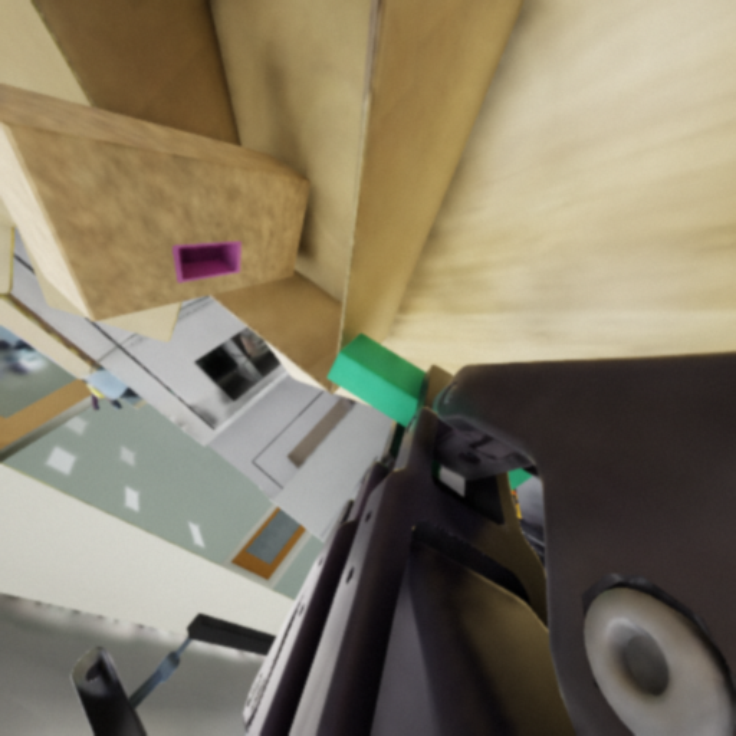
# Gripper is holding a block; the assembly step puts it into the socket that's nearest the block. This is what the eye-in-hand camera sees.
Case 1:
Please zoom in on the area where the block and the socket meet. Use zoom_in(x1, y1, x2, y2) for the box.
zoom_in(160, 130, 490, 460)
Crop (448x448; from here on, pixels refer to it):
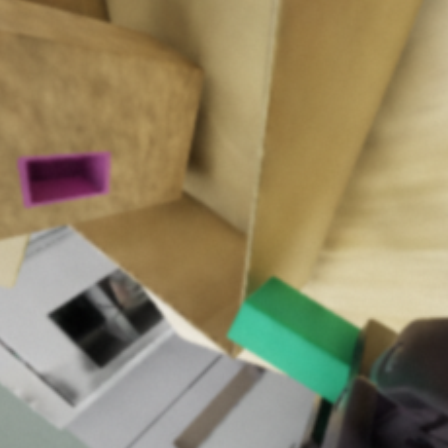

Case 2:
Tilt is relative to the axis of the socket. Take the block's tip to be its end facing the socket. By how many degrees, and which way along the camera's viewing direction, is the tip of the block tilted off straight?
7° toward the camera

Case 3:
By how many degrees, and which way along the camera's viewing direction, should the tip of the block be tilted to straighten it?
7° away from the camera

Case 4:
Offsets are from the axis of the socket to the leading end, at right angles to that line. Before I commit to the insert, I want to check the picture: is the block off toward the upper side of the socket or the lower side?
It's off toward the upper side in the picture.

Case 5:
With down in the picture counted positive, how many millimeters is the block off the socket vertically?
-4.2 mm

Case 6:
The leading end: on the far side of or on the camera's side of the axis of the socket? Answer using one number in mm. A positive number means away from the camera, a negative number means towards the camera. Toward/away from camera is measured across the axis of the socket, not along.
0.2

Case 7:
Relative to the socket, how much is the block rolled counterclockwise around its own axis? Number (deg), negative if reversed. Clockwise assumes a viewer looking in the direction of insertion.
-11

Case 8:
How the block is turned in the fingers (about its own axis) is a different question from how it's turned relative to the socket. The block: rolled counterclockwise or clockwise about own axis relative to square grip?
clockwise

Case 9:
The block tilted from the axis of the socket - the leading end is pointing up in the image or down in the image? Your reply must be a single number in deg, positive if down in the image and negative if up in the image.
6

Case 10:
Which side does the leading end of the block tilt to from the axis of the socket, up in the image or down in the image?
down

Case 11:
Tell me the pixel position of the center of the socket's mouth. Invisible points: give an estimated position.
(70, 178)

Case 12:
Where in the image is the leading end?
(251, 303)

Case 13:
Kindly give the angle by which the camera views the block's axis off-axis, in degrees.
82

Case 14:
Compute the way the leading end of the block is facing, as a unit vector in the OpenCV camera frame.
[-0.85, -0.53, 0.03]

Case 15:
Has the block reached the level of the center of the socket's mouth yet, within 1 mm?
no

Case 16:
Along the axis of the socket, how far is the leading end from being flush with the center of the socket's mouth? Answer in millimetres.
86.1 mm

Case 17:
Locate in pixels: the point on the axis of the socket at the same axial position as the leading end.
(243, 313)

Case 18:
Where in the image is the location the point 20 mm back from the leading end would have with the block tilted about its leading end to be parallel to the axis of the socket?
(297, 339)

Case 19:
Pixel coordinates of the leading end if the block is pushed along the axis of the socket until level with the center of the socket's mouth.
(77, 170)
